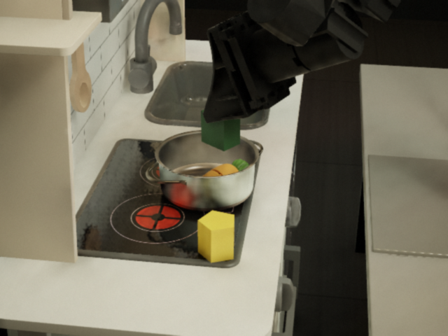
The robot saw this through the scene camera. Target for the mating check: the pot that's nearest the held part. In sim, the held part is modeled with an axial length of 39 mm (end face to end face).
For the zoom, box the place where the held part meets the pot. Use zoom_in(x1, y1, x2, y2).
zoom_in(120, 20, 320, 220)
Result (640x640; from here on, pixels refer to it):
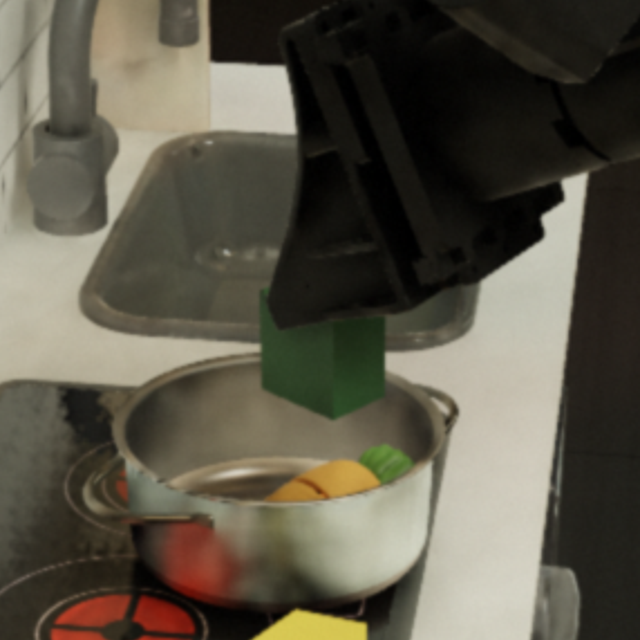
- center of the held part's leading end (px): (322, 392)
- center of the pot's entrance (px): (279, 423)
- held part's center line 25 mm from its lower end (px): (322, 329)
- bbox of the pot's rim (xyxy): [121, 355, 436, 499]
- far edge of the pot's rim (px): (280, 354)
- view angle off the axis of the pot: 63°
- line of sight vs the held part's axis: 64°
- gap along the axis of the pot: 16.5 mm
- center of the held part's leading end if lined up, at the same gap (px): (279, 383)
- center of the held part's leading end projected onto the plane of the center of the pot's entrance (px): (322, 433)

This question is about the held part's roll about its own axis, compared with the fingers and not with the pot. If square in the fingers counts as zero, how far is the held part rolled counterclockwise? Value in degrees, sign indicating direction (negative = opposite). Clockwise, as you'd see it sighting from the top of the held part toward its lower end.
-11

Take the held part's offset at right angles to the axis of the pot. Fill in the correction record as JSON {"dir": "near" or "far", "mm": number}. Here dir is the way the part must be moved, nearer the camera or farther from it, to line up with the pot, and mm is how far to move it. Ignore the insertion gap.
{"dir": "far", "mm": 7.4}

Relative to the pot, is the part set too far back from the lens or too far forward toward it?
Too far forward toward the lens, 7.4 mm.

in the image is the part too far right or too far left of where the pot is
too far right
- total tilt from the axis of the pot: 1°
